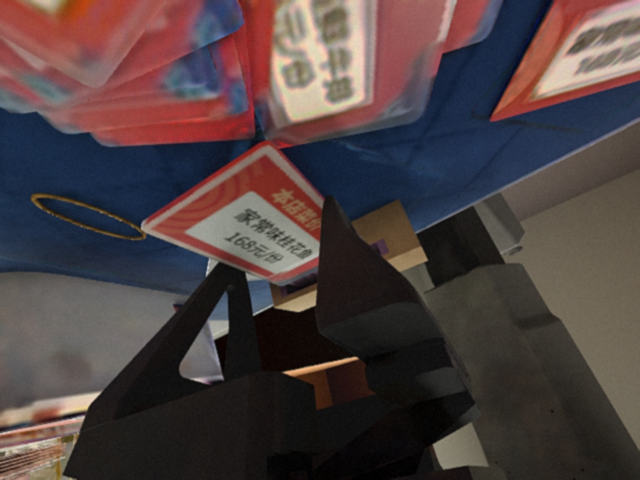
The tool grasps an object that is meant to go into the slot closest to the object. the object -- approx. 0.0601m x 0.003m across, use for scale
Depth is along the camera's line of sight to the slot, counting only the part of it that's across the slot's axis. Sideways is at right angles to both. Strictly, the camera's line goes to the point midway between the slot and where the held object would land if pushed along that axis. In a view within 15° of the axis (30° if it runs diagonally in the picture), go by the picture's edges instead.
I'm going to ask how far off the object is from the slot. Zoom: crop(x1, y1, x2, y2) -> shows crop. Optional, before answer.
crop(170, 80, 490, 400)
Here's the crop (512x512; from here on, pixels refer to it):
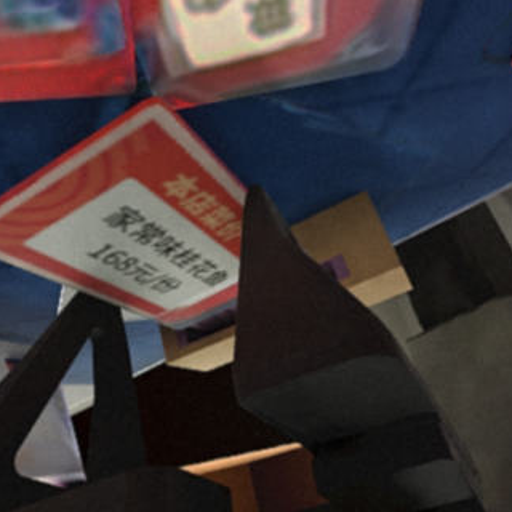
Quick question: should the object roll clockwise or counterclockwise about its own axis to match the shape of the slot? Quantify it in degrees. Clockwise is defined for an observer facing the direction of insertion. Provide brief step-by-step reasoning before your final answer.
Across its leading end, its midline runs from (179, 327) to (312, 263)
Matched to the slot, that would run from (178, 325) to (313, 265)
So it's rolled about 2° counterclockwise
Final answer: 2° clockwise
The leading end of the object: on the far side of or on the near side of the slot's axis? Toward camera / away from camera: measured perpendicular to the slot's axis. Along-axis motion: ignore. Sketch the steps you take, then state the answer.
Leading end at (242, 296), slot at (256, 303)
Gap along the axis ≈ 7.0 mm
Pushed straight in, it lands at (250, 300)
Its miss has a component of 6.8 px to the far side
Scale that way ≈ 2.3 px/mm
Offset = 6.8 / 2.3 = 3.0 mm
Final answer: Far side
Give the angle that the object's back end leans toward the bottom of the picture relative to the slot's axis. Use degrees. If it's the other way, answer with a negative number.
-3
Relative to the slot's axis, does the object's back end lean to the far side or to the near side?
Far side
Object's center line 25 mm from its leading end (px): (208, 275)
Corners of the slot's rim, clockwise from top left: (184, 324), (330, 260), (338, 279), (188, 343)
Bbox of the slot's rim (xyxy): [184, 260, 338, 343]
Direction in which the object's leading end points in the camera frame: [0.46, 0.36, 0.82]
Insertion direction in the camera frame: [0.43, 0.30, 0.85]
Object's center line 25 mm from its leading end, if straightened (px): (210, 280)
